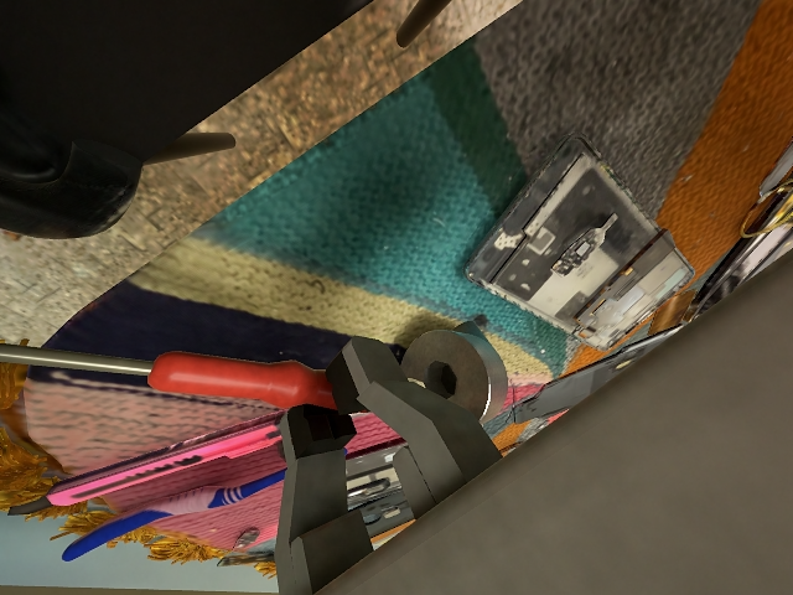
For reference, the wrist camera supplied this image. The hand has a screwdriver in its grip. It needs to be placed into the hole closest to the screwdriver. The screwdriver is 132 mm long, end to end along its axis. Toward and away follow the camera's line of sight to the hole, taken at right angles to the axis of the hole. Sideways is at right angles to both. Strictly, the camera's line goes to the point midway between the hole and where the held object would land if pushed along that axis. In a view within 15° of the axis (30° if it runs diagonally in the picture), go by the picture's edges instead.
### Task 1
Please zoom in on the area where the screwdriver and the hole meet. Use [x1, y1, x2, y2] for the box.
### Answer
[360, 340, 490, 470]
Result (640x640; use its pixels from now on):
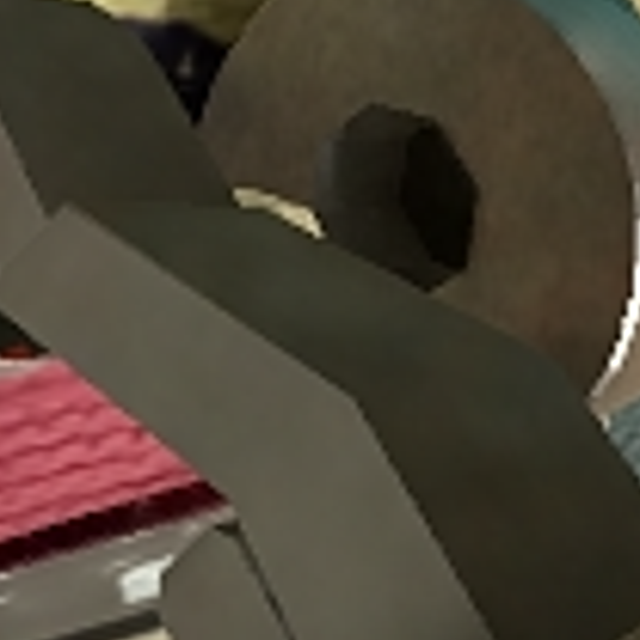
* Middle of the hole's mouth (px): [389, 201]
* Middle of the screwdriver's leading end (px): [269, 283]
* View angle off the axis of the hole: 30 deg
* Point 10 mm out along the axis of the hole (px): [335, 209]
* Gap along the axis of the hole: 13.2 mm
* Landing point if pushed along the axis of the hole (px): [345, 268]

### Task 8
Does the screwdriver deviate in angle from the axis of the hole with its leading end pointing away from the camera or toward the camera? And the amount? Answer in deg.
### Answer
2 deg toward

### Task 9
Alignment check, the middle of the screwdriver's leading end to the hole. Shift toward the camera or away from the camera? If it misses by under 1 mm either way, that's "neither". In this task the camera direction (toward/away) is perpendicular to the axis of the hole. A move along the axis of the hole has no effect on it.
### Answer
Toward

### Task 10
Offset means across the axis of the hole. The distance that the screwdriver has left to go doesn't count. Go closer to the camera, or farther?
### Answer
Closer.
